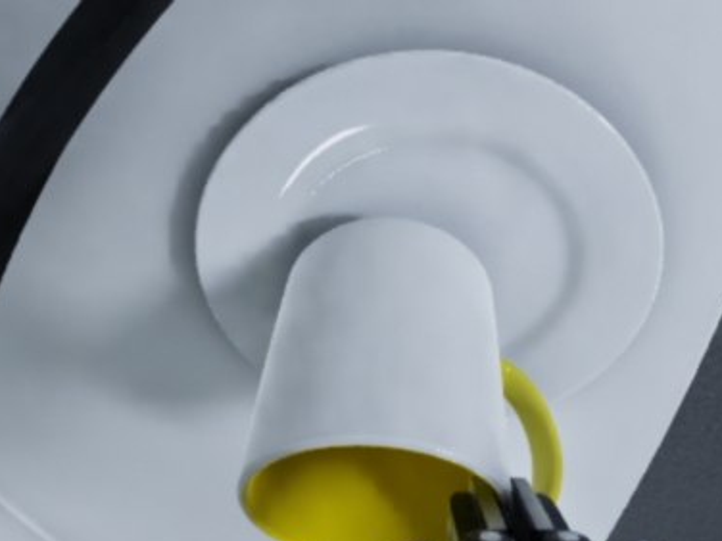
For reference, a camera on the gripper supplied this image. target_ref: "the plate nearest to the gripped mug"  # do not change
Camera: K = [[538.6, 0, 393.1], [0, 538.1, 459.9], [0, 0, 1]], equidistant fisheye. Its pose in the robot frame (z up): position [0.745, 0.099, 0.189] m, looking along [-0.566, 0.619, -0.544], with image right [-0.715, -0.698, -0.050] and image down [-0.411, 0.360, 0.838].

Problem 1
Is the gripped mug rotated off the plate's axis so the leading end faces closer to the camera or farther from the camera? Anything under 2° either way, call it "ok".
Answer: ok
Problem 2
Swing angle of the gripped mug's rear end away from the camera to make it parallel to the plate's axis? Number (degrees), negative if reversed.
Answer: -0.8
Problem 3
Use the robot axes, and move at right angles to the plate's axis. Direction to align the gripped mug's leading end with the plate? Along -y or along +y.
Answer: -y
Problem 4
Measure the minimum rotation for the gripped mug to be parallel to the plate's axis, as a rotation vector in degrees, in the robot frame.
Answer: [0, 1, 0]
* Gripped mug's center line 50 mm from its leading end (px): (381, 396)
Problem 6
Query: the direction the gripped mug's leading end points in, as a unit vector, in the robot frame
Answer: [0.01, -0.01, -1.00]
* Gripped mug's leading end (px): (389, 300)
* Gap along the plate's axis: 0.9 mm
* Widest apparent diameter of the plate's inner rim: 448 px
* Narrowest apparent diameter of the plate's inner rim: 356 px
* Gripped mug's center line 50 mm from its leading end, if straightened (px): (380, 395)
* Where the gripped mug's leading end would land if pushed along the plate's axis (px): (389, 299)
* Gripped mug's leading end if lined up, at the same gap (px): (429, 289)
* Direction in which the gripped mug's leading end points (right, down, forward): [0.05, -0.85, 0.53]
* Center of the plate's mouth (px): (429, 288)
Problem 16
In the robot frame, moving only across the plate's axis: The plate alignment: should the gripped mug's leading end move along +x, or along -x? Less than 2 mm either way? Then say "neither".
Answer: -x
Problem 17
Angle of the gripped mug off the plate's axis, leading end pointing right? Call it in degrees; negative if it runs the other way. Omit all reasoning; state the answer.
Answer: -0.3
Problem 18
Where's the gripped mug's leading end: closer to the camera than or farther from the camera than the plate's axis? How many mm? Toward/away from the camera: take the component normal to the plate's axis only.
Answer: Farther, 6.9 mm
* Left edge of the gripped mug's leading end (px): (289, 298)
